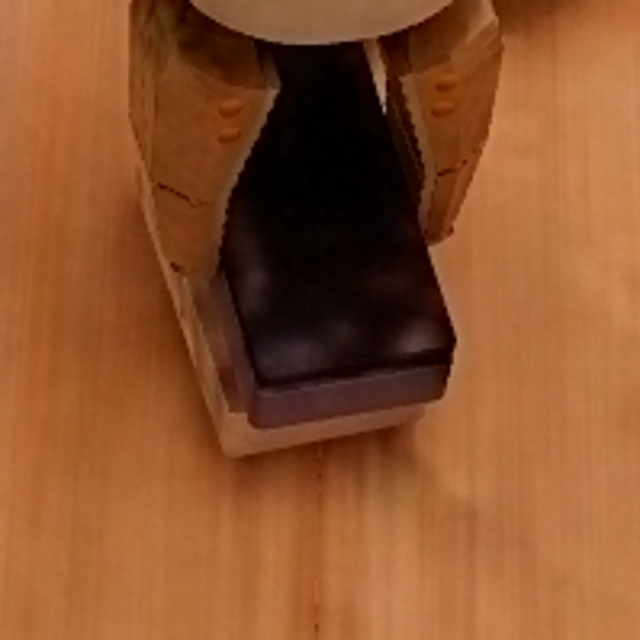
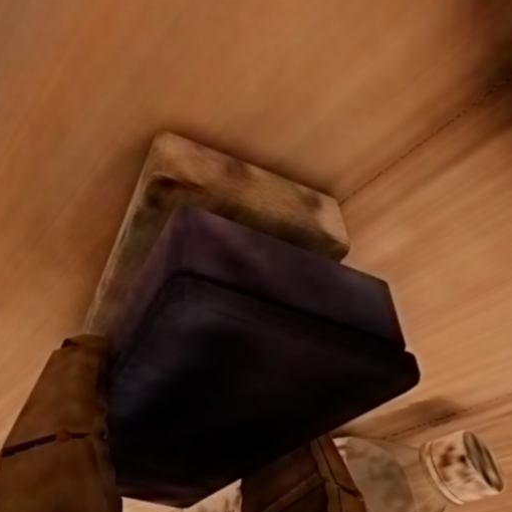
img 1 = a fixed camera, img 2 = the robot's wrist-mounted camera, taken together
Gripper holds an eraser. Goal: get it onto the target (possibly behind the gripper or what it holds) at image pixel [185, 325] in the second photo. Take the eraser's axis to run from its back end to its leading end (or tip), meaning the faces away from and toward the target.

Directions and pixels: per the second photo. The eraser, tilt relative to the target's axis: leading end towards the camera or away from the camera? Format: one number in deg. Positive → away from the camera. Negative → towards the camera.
-4
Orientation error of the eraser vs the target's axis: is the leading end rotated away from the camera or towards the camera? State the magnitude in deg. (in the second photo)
Towards, 4°
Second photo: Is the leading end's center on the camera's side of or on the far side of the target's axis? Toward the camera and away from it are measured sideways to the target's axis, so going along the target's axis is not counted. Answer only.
Far side
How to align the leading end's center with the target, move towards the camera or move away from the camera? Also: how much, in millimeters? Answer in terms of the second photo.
Towards, 4.7 mm
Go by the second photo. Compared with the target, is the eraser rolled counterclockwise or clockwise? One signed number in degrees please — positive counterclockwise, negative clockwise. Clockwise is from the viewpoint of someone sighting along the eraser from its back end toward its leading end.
-2
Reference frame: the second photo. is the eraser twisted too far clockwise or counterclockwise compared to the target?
clockwise
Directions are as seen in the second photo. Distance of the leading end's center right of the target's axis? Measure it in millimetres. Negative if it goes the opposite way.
0.7
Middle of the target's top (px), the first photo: (282, 255)
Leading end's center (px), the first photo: (296, 239)
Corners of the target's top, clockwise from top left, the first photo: (135, 138), (332, 102), (434, 376), (229, 417)
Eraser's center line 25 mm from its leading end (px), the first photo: (303, 192)
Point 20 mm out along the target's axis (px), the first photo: (286, 215)
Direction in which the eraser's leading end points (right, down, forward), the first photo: [-0.10, 0.53, 0.85]
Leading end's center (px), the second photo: (185, 362)
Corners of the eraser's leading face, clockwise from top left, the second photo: (179, 196), (392, 279), (187, 442), (62, 411)
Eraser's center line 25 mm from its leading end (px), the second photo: (179, 432)
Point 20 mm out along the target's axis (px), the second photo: (182, 373)
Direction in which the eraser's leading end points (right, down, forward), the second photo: [0.08, -0.78, 0.63]
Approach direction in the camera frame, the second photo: [0.07, -0.74, 0.67]
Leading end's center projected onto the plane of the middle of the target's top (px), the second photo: (186, 334)
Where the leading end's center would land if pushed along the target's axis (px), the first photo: (293, 264)
